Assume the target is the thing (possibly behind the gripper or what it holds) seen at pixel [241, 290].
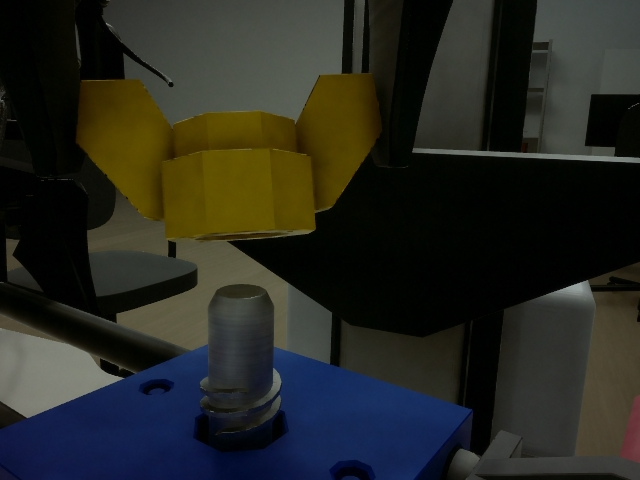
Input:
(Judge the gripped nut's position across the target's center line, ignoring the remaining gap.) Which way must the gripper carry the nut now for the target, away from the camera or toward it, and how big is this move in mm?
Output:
Toward the camera, 2.9 mm.

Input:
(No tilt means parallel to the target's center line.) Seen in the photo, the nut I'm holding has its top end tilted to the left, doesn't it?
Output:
Yes

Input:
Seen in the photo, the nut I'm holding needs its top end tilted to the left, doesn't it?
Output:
No

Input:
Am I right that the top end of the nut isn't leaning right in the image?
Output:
Yes

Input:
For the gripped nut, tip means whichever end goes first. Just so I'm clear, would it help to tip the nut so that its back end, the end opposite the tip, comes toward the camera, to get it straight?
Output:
Yes

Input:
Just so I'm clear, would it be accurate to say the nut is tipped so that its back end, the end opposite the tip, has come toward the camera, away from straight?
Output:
No

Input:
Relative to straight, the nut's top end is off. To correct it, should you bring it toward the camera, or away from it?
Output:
toward
